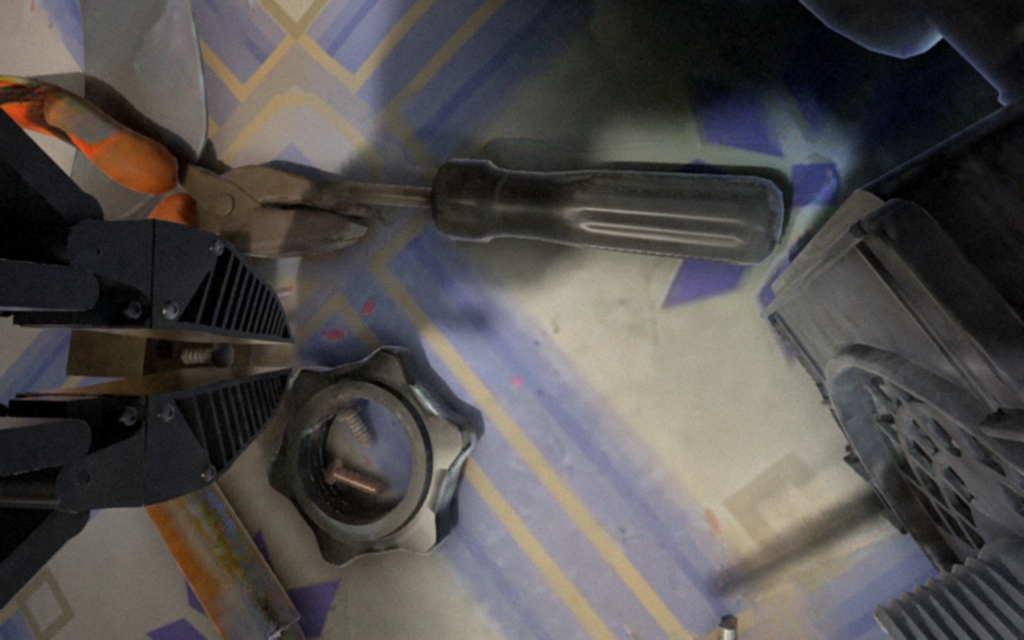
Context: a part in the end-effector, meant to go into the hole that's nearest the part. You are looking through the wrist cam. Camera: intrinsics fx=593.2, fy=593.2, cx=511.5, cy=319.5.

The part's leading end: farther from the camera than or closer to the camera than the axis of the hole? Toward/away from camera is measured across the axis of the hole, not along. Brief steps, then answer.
Leading end at (181, 356), hole at (165, 349)
Gap along the axis ≈ 1.0 mm
Pushed straight in, it lands at (178, 356)
Its miss has a component of 13.7 px farther from the camera
Scale that way ≈ 2.8 px/mm
Offset = 13.7 / 2.8 = 4.9 mm
Answer: farther
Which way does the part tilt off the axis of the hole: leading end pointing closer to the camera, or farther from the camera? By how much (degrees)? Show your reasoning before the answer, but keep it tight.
If it were straight, the part would be seen about 44° from end-on
It's seen about 50° from end-on
Its back end leans 50 - 44 = 6° farther from the camera, so its leading end points closer to the camera
Answer: closer, 6°
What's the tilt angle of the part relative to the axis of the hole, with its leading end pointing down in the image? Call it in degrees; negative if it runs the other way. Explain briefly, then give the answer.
Leading end at (181, 356)
10 mm back along its center line: (210, 355)
If it were straight, that would be at (208, 357)
The difference has a component of 2.0 px up in the image
At about 3.37 px/mm, that's 2.0 / 3.37 = 0.6 mm
Its back end leans asin(0.6 / 10) = 3° that way, so its leading end points down in the image
Answer: +3
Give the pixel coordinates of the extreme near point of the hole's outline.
(156, 349)
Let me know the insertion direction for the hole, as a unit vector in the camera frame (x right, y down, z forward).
[-0.96, 0.00, 0.29]
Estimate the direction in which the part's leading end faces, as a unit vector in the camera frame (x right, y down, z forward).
[-0.98, 0.05, 0.19]
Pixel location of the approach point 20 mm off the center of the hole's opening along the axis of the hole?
(220, 350)
